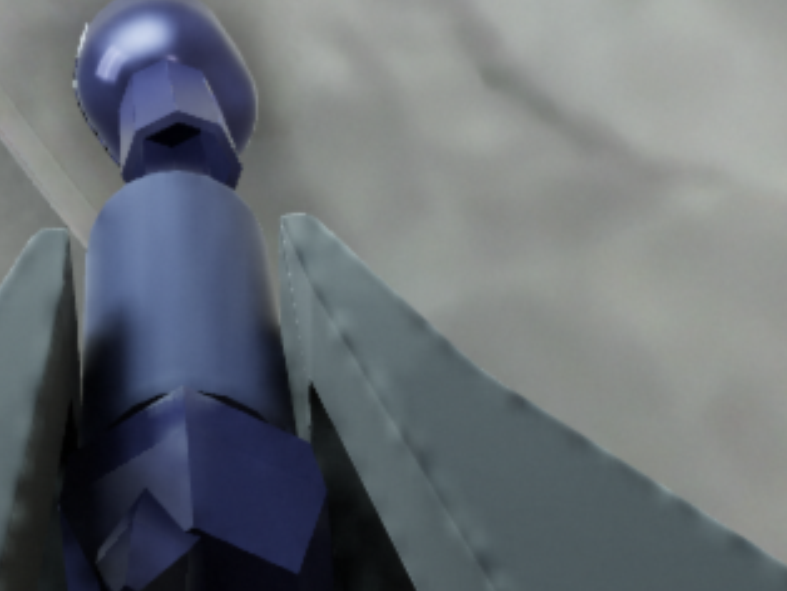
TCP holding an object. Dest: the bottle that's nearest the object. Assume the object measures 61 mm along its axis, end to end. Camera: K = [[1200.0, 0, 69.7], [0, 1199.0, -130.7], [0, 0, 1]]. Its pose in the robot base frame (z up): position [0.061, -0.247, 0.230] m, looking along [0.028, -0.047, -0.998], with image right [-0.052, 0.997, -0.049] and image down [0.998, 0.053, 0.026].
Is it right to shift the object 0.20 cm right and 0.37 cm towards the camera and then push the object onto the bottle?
Not yet. Swing the object's rear end 8° towards the camera, pivoting on its leading end. Then make that move, and push it straight on.

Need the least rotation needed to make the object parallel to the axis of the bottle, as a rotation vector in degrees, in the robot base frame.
[0, -8, 0]

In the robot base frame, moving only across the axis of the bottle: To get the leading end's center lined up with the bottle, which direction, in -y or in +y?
+y

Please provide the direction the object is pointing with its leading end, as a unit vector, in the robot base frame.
[-0.14, 0.00, -0.99]

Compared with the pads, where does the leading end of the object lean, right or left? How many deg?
2° right

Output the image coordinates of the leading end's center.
(176, 253)

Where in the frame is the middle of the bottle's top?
(181, 170)

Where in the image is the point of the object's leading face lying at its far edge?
(187, 336)

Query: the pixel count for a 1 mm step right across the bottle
7.6

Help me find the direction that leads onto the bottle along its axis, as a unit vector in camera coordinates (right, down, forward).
[0.05, -0.03, 1.00]

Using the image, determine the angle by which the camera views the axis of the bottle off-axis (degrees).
16

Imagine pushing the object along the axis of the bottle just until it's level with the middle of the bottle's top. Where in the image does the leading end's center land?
(170, 199)

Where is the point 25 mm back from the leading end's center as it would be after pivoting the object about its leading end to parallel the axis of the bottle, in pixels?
(186, 345)
